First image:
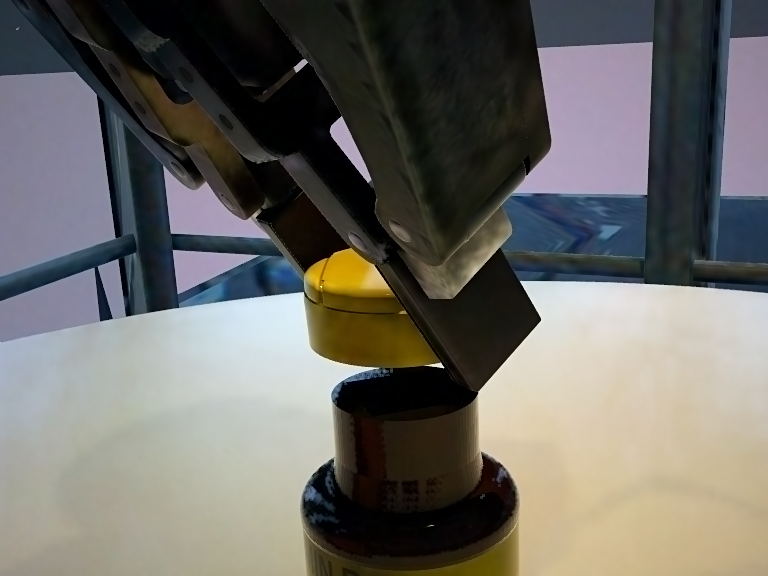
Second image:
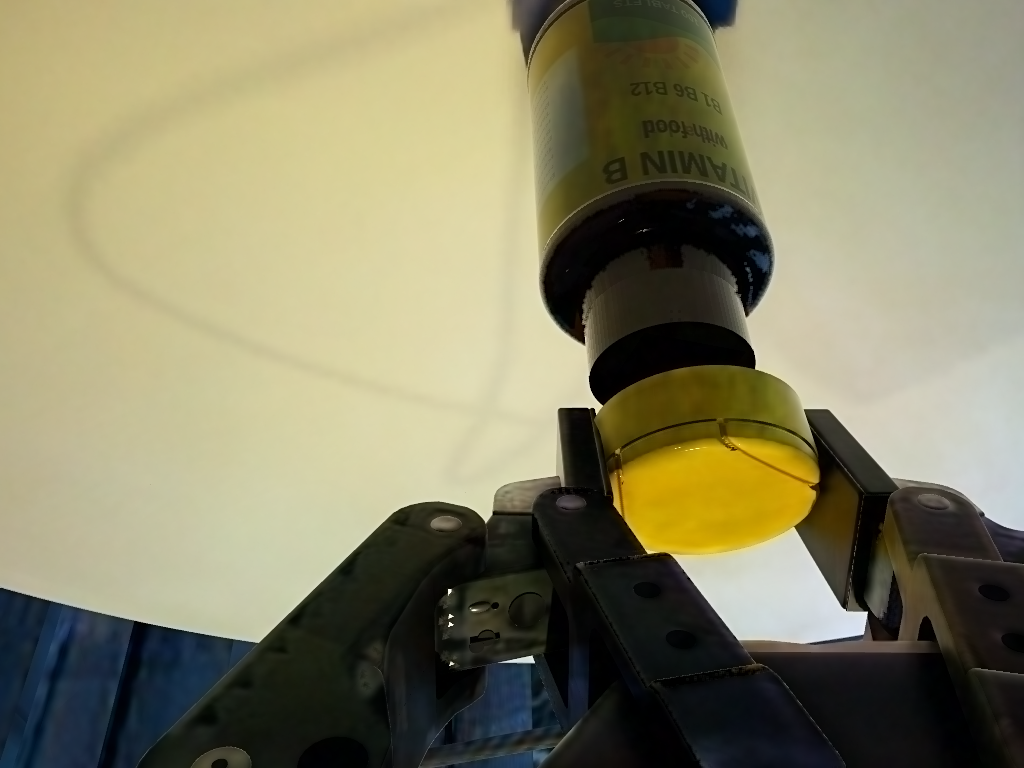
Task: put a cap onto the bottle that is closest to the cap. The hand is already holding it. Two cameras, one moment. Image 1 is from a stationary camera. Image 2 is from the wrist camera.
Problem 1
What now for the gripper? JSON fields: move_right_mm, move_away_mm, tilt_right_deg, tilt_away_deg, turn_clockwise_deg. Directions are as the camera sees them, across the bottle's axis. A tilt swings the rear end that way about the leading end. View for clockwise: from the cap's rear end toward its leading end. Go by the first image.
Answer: {"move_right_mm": 0.6, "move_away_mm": -3.4, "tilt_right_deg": 0, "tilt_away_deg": 1, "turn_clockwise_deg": 0}
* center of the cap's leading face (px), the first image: [399, 335]
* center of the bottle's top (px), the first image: [404, 391]
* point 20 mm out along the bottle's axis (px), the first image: [400, 303]
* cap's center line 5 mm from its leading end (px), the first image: [398, 313]
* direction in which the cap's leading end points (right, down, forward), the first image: [0.05, 0.96, 0.27]
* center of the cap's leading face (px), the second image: [695, 429]
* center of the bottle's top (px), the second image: [671, 375]
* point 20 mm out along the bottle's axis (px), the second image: [686, 463]
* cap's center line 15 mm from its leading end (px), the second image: [706, 499]
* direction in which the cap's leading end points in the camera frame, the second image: [-0.01, -0.80, 0.60]
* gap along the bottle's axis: 11.8 mm
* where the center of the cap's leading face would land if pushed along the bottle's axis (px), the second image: [686, 379]
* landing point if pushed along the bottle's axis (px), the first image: [401, 385]
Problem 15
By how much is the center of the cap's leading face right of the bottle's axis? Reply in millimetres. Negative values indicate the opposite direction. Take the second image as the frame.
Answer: 2.7
